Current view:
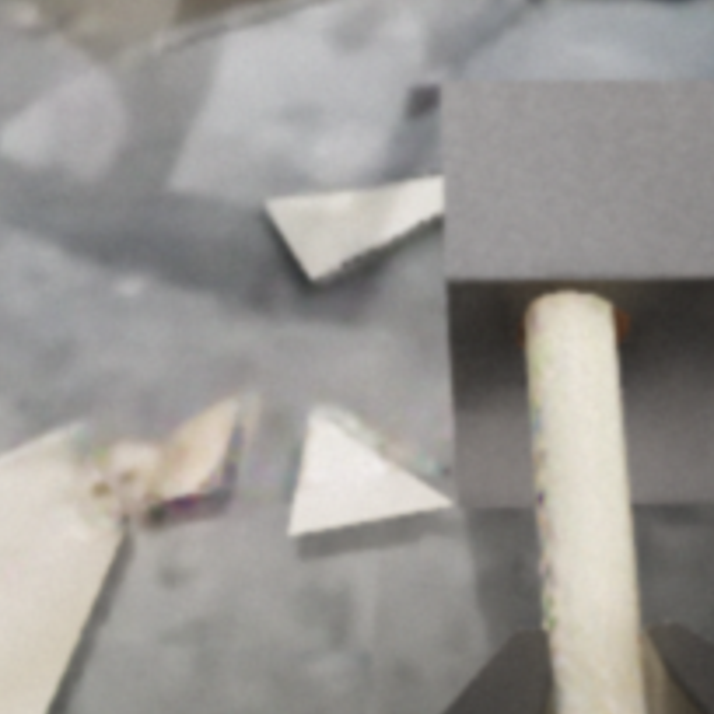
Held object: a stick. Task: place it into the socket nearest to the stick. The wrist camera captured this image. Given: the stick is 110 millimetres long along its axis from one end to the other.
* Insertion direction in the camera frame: [-0.04, -0.96, 0.28]
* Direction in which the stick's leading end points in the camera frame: [-0.05, -0.96, 0.27]
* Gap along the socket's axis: 0 mm
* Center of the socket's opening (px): (572, 330)
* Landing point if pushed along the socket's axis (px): (567, 305)
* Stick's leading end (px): (567, 306)
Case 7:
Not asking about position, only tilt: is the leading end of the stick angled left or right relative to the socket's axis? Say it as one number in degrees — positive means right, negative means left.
-0.6
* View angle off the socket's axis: 61.4°
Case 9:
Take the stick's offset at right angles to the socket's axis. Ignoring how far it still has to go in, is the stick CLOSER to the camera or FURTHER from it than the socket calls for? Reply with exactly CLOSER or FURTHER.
CLOSER
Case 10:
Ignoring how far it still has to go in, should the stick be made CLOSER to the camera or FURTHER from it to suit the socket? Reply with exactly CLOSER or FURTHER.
FURTHER
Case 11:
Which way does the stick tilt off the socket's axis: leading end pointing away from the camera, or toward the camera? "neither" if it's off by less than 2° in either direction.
neither
